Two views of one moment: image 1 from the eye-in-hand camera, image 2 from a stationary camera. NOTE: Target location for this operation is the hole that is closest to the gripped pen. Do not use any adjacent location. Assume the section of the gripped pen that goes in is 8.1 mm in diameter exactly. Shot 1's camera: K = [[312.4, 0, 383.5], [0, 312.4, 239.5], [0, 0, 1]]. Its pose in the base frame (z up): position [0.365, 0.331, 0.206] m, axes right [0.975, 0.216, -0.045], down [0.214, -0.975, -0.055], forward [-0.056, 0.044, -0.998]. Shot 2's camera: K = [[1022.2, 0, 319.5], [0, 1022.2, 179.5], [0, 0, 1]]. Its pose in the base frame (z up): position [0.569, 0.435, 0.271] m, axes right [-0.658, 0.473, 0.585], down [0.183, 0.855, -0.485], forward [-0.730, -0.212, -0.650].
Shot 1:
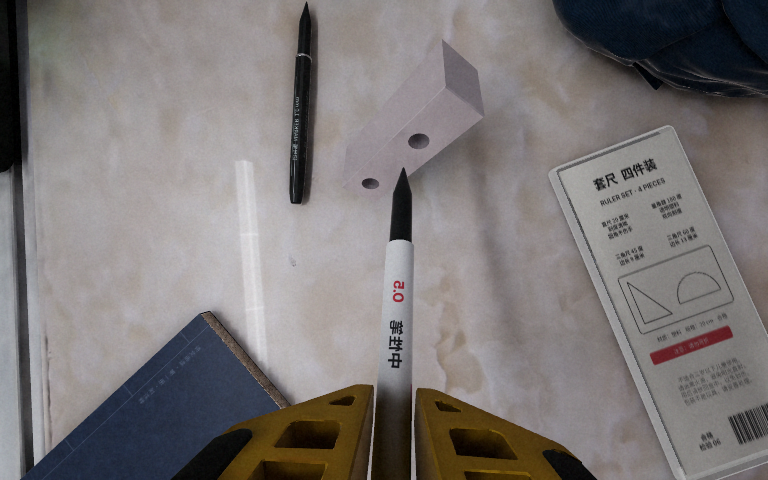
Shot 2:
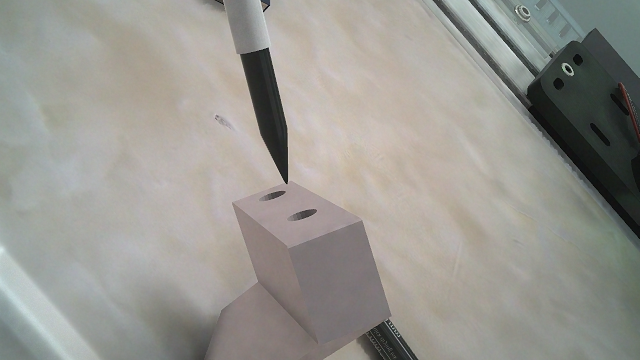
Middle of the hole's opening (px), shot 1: (418, 141)
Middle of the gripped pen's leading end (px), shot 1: (403, 167)
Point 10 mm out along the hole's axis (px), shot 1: (419, 159)
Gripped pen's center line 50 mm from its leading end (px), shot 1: (399, 271)
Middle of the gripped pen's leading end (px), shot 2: (287, 184)
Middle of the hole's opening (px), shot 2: (301, 215)
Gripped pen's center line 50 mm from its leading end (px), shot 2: (245, 14)
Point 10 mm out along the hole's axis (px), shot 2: (291, 182)
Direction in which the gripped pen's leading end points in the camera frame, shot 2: [0.22, 0.94, 0.24]
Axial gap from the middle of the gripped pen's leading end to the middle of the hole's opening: 8 mm
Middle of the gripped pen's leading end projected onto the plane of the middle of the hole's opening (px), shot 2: (295, 209)
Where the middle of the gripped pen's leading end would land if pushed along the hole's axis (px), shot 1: (403, 153)
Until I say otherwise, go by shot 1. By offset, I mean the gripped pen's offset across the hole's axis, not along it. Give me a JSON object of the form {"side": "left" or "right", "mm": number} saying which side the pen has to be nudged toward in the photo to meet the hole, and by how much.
{"side": "right", "mm": 6}
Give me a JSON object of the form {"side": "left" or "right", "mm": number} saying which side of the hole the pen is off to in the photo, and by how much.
{"side": "left", "mm": 6}
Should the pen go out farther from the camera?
No
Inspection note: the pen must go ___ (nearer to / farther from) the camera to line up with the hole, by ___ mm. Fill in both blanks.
Nearer to, 7 mm
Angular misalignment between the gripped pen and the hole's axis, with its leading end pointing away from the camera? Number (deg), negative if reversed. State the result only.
4
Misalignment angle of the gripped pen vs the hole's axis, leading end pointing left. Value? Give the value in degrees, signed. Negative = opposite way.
-1
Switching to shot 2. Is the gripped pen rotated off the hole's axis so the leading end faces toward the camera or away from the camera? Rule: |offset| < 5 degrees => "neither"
neither
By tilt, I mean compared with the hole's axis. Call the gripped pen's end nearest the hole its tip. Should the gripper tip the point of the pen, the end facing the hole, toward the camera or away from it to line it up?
Toward the camera
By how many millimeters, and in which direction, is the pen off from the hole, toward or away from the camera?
9 mm away from the camera
